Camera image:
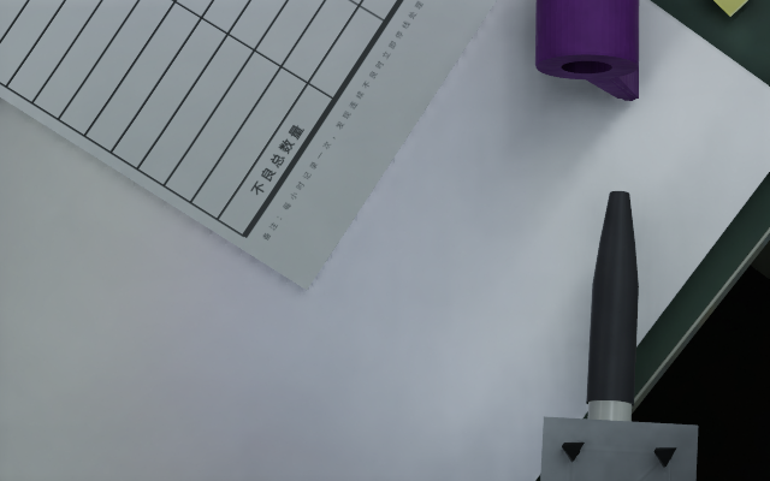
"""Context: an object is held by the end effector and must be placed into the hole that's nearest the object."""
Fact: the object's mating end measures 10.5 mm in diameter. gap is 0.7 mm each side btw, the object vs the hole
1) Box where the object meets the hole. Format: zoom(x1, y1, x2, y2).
zoom(350, 0, 760, 410)
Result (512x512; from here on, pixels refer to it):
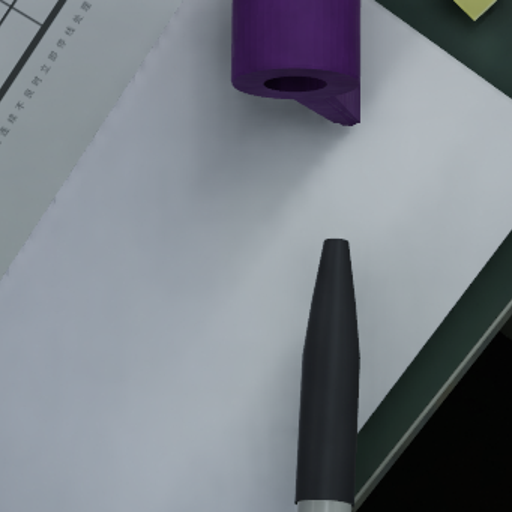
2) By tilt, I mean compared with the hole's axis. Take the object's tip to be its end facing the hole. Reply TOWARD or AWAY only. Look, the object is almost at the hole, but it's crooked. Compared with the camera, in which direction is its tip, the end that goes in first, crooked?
AWAY
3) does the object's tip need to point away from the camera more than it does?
no
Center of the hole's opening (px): (295, 84)
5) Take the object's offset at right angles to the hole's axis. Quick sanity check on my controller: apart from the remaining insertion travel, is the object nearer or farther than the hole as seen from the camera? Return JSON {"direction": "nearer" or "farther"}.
{"direction": "nearer"}
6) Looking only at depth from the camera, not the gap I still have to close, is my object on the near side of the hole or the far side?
It's on the near side.
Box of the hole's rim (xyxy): [263, 76, 327, 91]
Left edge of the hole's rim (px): (263, 84)
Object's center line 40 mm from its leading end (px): (326, 454)
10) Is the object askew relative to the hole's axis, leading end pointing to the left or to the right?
Right
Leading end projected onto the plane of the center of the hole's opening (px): (337, 79)
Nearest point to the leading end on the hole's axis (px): (293, 243)
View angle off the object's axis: 76°
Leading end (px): (336, 239)
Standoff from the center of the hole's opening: 30.2 mm
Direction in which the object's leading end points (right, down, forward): [0.07, -0.97, 0.22]
